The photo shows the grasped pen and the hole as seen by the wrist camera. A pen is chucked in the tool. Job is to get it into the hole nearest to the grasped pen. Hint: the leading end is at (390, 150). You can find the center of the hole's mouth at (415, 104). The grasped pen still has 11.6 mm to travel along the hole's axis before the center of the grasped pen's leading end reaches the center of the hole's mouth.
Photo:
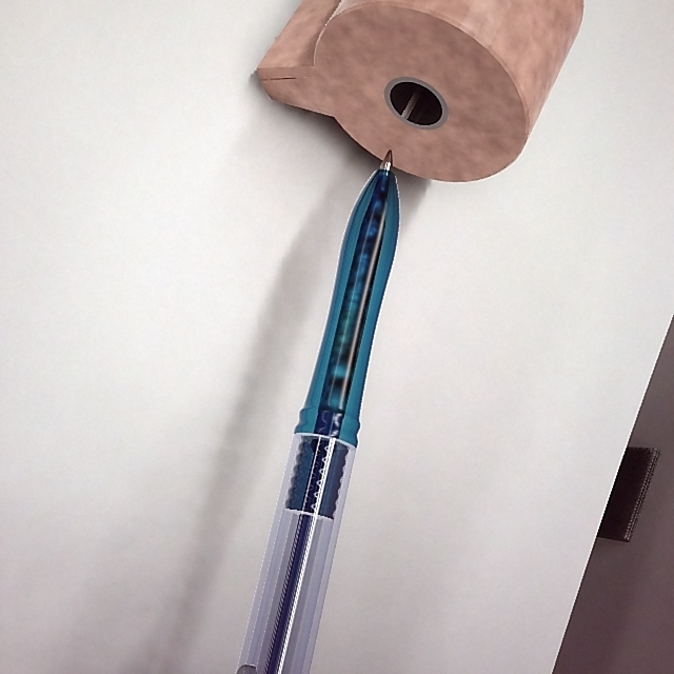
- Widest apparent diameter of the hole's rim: 57 px
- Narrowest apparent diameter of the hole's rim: 37 px
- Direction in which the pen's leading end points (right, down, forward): [0.21, -0.92, 0.33]
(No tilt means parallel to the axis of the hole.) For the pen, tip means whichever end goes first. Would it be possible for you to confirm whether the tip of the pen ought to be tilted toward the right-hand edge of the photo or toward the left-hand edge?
It ought to be tilted toward the right-hand edge.
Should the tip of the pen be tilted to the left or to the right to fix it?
The tip should be tilted to the right.
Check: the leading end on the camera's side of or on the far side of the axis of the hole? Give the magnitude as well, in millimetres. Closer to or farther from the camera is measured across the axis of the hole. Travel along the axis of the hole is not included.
0.3 mm to the far side
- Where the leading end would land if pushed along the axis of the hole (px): (415, 105)
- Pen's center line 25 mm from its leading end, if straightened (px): (330, 256)
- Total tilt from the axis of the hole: 14°
